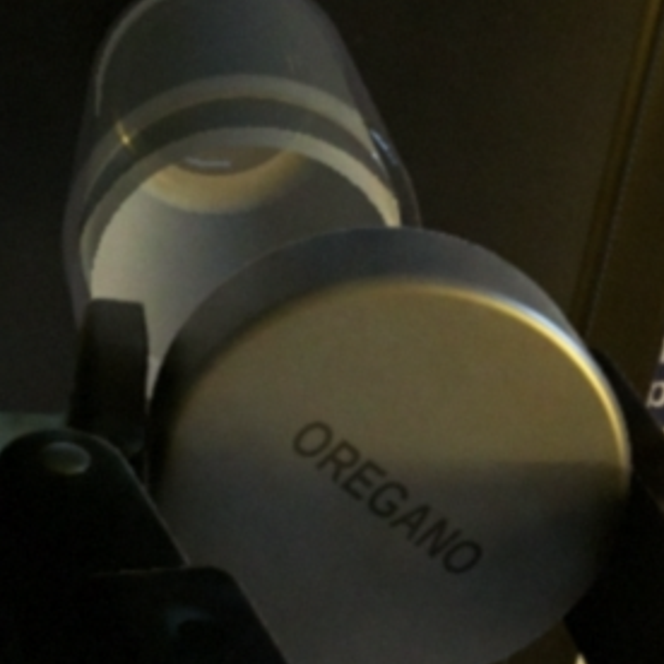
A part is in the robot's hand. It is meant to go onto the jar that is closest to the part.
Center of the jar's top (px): (240,254)
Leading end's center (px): (365,427)
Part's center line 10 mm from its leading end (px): (381,477)
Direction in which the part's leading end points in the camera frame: [0.06, -0.37, 0.93]
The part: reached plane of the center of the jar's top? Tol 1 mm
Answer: No
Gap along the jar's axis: 31.8 mm
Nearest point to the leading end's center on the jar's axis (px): (256,369)
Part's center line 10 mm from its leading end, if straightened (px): (379,477)
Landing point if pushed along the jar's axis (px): (331,303)
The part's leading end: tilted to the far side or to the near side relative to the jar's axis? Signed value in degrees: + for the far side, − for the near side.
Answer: 0
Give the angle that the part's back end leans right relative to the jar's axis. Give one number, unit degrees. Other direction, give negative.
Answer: 1
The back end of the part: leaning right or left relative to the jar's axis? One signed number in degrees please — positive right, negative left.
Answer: 1
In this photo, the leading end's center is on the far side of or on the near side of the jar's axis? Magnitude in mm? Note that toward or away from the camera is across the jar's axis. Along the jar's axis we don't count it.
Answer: 8.8 mm to the far side
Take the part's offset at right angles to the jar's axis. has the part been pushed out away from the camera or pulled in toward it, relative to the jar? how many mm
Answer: pushed out away from the camera, 8.8 mm
